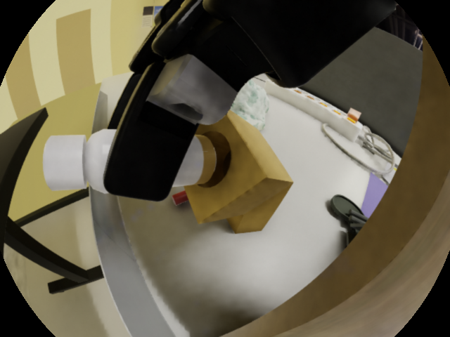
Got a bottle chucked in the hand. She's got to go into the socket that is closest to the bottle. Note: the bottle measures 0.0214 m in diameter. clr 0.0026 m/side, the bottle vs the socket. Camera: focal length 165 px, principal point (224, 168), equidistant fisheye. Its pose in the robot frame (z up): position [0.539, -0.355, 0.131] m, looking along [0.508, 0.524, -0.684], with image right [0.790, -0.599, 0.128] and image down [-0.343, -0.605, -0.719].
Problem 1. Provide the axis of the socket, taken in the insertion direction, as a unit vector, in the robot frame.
[0.83, 0.00, -0.55]
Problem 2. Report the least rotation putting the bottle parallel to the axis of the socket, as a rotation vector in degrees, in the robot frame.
[2, 13, 3]
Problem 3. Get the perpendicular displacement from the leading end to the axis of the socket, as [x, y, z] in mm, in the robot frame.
[0.3, 0.5, 0.4]
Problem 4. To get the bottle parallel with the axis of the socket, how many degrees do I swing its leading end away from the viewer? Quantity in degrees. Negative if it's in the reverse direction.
+9
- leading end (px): (203, 159)
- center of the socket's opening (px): (207, 158)
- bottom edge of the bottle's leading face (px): (202, 181)
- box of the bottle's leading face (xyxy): [191, 136, 218, 182]
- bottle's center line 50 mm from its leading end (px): (83, 161)
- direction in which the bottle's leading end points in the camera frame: [0.73, -0.04, 0.69]
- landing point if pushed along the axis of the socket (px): (207, 160)
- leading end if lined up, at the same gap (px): (203, 158)
